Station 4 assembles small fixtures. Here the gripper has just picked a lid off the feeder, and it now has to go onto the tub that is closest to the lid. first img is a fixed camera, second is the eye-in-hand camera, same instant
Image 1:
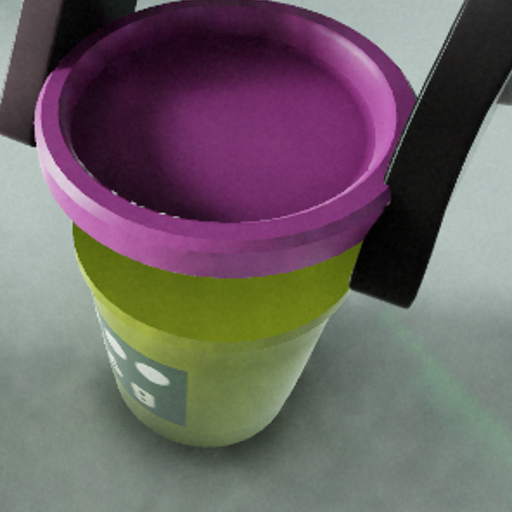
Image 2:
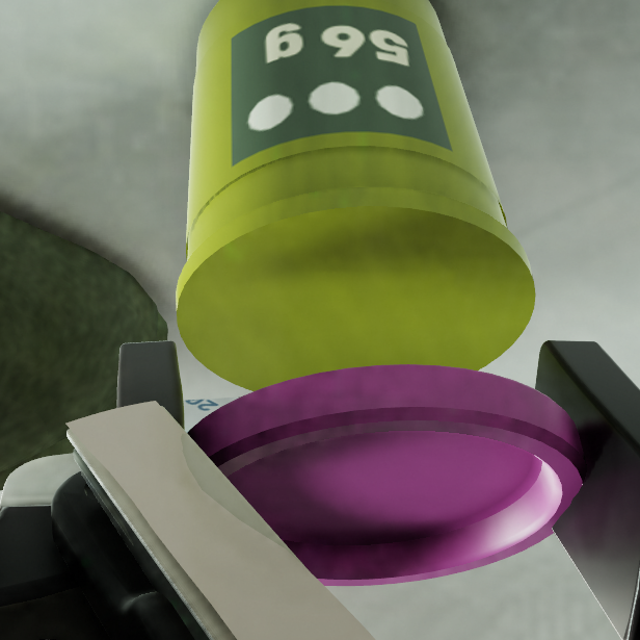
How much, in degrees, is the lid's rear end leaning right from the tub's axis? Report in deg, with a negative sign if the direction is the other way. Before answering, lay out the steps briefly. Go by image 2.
Leading end at (371, 465)
10 mm back along its center line: (379, 542)
If it were straight, that would be at (377, 541)
The difference has a component of 2.0 px right
At about 8.5 px/mm, that's 2.0 / 8.5 = 0.2 mm
Its rear end leans asin(0.2 / 10) = 1° that way, so its leading end points left
Answer: 1
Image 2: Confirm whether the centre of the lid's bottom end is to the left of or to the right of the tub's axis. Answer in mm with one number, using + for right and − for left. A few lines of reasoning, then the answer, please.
Leading end at (371, 465), tub at (354, 316)
Gap along the axis ≈ 20.4 mm
Pushed straight on, it lands at (358, 324)
Its miss has a component of 3.5 px right
Scale that way ≈ 7.66 px/mm
Offset = 3.5 / 7.66 = 0.5 mm
Answer: 0.5
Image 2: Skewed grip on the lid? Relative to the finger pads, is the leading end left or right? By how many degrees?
0 degrees
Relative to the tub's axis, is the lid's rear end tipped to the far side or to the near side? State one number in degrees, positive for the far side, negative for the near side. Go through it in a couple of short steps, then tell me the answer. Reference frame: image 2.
If it were straight, the lid would be seen about 64° from end-on
It's seen about 65° from end-on
Its rear end leans 65 - 64 = 1° to the far side, so its leading end points to the near side
Answer: 1
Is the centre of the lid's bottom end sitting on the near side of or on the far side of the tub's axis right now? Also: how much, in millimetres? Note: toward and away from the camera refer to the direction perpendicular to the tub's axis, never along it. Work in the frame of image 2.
far side, 2.2 mm
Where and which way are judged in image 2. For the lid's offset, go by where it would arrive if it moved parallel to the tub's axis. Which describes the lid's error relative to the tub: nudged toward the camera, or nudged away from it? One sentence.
It's nudged away from the camera.
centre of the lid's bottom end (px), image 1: (215, 130)
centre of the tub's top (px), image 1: (213, 215)
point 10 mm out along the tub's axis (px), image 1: (214, 172)
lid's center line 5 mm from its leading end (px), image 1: (217, 103)
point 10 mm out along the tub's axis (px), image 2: (360, 382)
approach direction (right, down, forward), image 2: [0.00, -0.81, 0.58]
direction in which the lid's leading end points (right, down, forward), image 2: [-0.03, -0.82, 0.56]
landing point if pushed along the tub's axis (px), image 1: (212, 225)
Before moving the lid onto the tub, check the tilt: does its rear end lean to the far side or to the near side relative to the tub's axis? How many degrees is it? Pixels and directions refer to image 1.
near side, 2 degrees
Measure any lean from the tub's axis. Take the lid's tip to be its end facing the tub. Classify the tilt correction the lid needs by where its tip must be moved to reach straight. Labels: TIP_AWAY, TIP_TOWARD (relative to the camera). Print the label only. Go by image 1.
TIP_TOWARD
